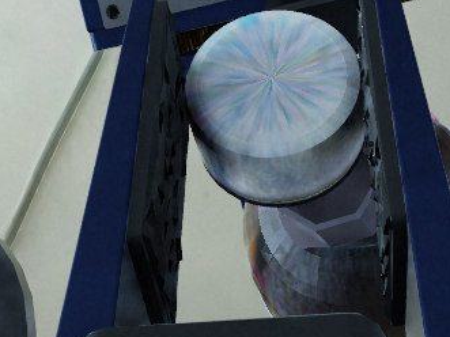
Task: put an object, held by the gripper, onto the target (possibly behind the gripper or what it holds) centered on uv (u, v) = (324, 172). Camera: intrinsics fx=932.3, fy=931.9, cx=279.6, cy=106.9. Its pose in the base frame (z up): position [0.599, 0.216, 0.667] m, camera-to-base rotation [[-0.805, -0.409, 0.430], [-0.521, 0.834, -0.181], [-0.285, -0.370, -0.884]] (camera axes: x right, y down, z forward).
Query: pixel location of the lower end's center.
(281, 131)
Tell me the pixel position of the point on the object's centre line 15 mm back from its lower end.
(272, 88)
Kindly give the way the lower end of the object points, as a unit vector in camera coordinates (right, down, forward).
[0.10, 0.52, 0.85]
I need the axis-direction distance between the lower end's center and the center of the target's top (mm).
33.8 mm
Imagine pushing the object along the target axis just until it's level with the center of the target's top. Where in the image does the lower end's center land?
(324, 184)
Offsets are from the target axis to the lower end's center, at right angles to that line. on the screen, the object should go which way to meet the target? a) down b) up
b
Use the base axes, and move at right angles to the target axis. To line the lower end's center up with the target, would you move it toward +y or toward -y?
-y
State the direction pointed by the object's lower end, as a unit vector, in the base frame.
[0.07, 0.23, -0.97]
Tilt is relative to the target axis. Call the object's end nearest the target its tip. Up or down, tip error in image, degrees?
Down 9°
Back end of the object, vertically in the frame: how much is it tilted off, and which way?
9°, up
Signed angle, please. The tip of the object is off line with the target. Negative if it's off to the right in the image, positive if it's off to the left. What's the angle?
11°
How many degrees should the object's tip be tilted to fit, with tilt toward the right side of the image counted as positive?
11°
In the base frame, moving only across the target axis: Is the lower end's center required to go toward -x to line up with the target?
No
